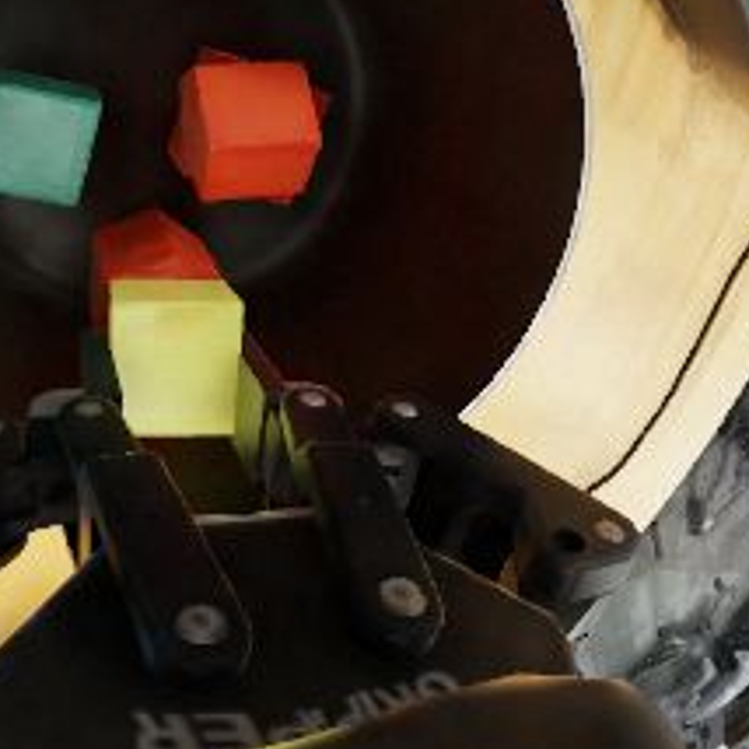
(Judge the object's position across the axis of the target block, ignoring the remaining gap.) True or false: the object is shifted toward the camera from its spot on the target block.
True
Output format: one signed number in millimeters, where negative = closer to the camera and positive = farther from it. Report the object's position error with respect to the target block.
-2.7
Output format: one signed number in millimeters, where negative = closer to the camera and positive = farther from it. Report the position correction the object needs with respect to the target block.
2.7
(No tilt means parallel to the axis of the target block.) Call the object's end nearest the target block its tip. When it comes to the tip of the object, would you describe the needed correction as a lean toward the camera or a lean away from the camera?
Toward
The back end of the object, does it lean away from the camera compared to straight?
No
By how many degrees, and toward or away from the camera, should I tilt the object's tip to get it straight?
16 degrees, toward the camera.
